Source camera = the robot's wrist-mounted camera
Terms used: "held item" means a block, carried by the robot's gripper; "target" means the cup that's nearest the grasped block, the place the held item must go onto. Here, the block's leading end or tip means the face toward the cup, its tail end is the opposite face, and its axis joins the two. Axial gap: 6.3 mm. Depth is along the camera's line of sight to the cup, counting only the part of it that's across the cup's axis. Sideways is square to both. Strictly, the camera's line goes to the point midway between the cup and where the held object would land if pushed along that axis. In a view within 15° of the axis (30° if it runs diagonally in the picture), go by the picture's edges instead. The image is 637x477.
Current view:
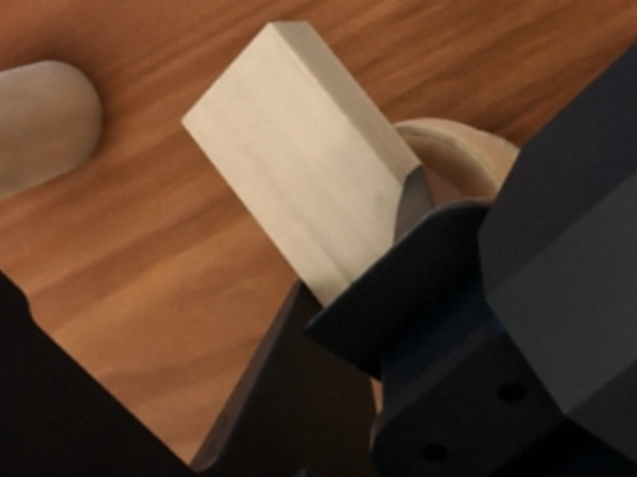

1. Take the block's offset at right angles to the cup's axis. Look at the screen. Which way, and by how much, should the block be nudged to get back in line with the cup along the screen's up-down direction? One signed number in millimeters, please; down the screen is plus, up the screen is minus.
+0.6 mm
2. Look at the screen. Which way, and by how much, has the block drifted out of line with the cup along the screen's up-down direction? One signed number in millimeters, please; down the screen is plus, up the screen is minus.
-0.6 mm
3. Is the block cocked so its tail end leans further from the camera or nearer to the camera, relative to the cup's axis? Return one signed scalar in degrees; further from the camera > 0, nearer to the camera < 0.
9.9
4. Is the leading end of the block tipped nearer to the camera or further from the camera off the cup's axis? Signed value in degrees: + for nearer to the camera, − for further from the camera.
9.9
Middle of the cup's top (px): (407, 238)
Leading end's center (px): (398, 238)
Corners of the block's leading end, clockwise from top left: (308, 19), (596, 377), (488, 459), (221, 114)
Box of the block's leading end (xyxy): [221, 19, 596, 459]
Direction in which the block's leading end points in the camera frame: [0.40, -0.15, 0.90]
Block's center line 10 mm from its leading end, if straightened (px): (383, 245)
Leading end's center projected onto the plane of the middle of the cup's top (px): (407, 234)
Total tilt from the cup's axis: 10.0°
